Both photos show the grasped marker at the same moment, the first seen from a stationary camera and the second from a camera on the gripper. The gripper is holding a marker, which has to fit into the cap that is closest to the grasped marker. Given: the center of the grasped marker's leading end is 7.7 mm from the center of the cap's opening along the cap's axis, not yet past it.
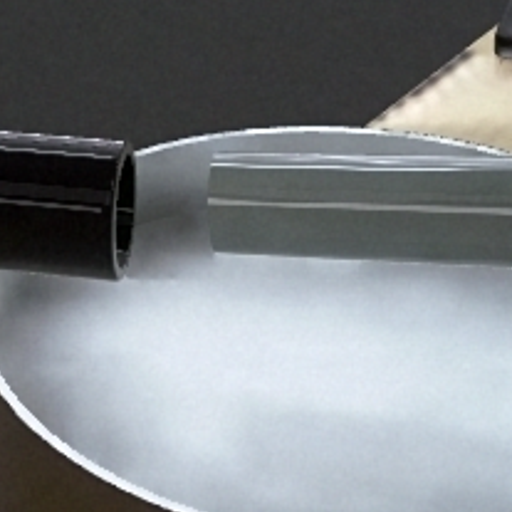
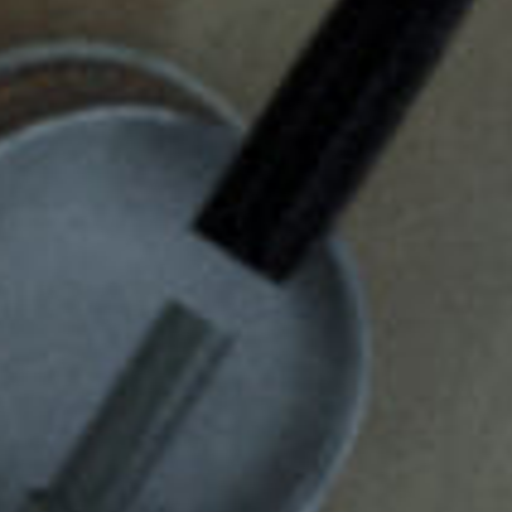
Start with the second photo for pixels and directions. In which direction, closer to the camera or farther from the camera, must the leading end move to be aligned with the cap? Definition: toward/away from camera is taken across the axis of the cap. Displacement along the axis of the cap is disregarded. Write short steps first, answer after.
The second photo: leading end at [202, 319], cap at [235, 258]
The first photo: leading end at [216, 202], cap at [125, 210]
Let g be the gap along the axis, d the offset away from the second photo's camera, and s the offset to the right in the second photo
s ≈ 0.6 mm
In the second photo it looks 7.7 mm out along the axis: 1.0 g + 0.01 d = 7.7
In the first photo it looks -1.5 mm across the axis (down is positive): 0.7 d - 0.72 s = -1.5
Solving: g = 7.7 mm, d = -1.5 mm
=> Farther
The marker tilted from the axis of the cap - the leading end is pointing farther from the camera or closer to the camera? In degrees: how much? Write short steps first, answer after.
If it were straight, the marker would be seen about 93° from end-on
It's seen about 88° from end-on
Its back end leans 93 - 88 = 5° closer to the camera, so its leading end points farther from the camera
=> 5° farther
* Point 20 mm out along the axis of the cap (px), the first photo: [370, 233]
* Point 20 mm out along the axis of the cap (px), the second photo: [140, 406]
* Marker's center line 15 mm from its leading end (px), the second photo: [130, 431]
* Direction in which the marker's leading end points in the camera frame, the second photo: [0.54, -0.84, 0.02]
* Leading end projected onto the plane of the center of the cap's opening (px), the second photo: [239, 261]
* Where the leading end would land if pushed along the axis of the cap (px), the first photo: [125, 194]
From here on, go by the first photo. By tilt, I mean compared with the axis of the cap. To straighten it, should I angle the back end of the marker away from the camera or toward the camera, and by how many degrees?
Away from the camera, 3 degrees
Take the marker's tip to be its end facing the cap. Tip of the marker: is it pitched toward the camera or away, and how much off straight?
Away, 3°
